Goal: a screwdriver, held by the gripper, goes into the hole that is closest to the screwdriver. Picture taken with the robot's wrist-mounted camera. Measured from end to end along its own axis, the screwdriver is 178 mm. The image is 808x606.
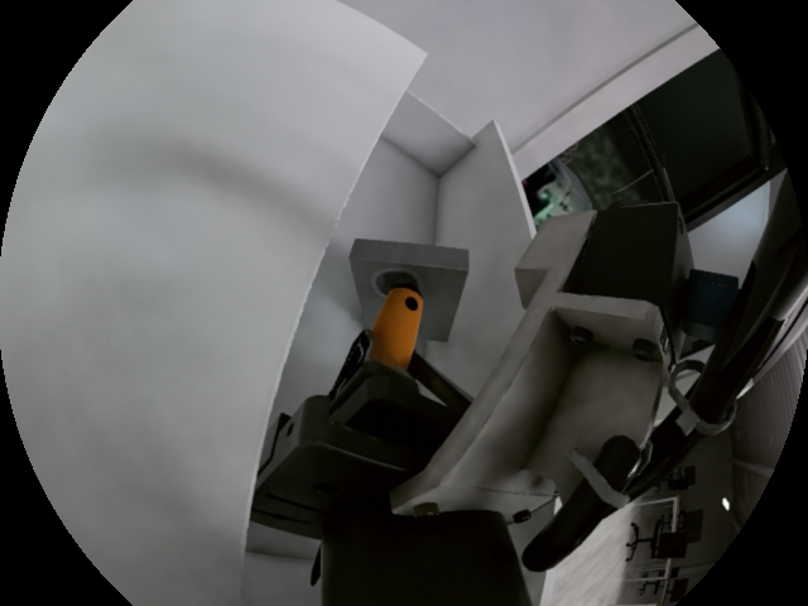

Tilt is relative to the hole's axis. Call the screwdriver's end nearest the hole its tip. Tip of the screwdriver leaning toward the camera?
No
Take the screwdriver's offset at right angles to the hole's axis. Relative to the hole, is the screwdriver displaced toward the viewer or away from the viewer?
Toward the viewer
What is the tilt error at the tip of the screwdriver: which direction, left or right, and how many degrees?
Right, 7.2°
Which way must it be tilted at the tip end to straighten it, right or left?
left
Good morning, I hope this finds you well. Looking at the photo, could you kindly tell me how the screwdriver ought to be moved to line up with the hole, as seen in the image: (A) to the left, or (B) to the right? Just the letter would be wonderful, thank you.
A
